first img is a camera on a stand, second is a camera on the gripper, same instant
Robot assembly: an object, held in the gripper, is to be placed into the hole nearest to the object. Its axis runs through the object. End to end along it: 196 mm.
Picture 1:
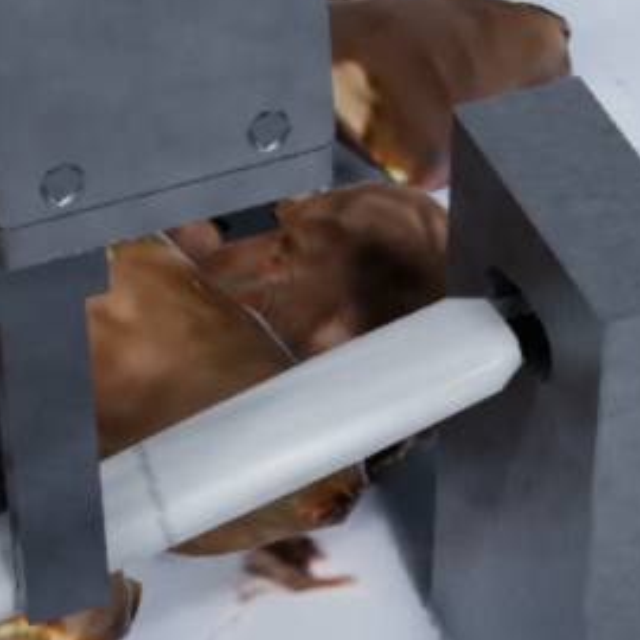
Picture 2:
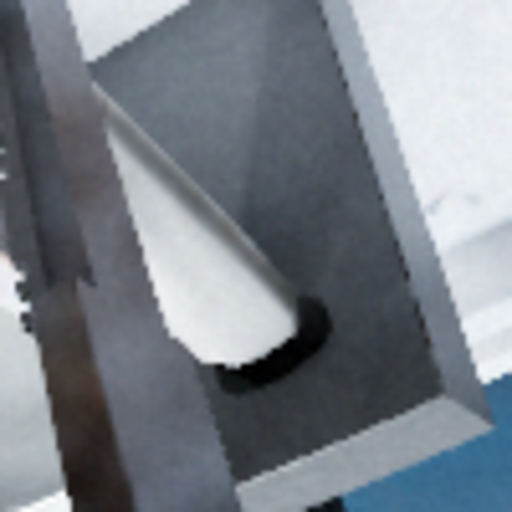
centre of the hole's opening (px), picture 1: (518, 324)
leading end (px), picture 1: (509, 326)
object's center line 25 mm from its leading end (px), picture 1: (357, 398)
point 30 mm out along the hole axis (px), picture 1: (331, 373)
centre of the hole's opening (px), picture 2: (271, 345)
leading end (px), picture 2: (267, 343)
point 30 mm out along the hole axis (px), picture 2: (170, 287)
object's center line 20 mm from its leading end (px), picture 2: (199, 278)
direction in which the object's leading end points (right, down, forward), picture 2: [0.54, 0.64, 0.55]
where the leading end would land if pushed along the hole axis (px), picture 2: (271, 346)
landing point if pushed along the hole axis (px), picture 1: (518, 324)
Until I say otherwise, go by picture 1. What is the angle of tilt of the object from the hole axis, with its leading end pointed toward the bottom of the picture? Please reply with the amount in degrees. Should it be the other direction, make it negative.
-11
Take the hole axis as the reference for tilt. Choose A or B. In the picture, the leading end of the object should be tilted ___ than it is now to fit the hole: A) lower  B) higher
A
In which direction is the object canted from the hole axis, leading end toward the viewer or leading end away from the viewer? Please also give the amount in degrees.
11° toward
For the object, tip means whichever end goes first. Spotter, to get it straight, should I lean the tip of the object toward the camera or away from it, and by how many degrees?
Away from the camera, 11°
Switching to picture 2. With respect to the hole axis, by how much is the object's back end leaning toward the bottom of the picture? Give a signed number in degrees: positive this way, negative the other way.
-11
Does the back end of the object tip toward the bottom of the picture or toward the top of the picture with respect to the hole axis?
up
